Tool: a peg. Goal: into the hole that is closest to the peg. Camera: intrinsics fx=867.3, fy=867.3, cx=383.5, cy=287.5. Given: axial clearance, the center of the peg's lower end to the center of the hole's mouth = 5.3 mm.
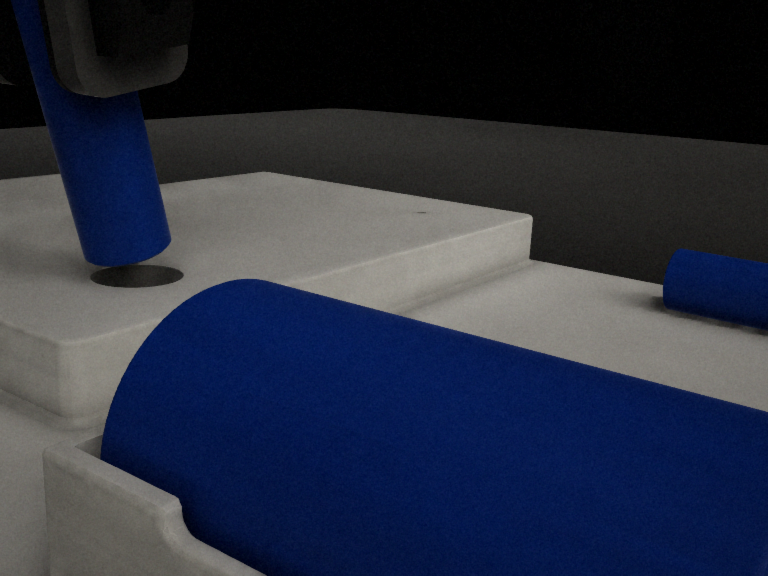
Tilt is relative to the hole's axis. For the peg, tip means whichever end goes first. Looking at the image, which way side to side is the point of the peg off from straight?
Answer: Right

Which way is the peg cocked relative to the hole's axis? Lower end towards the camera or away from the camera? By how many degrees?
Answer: Away, 9.5°

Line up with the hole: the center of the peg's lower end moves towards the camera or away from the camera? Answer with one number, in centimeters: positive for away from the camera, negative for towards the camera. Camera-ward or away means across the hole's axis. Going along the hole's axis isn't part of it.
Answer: +0.06
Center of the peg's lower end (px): [128, 248]
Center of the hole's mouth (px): [137, 275]
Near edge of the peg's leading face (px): [130, 265]
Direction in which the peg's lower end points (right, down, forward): [0.10, 0.88, 0.46]
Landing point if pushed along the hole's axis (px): [129, 276]
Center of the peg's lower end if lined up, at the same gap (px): [136, 247]
